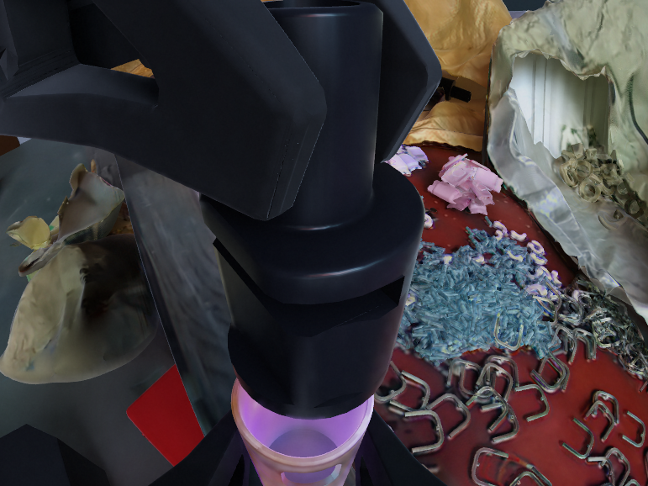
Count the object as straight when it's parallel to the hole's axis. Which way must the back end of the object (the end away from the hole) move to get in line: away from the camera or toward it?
Toward it

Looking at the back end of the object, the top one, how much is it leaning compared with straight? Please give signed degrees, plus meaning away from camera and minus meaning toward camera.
+2.5°

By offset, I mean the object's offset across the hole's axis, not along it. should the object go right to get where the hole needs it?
no

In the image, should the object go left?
Yes

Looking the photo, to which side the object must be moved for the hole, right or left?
Left
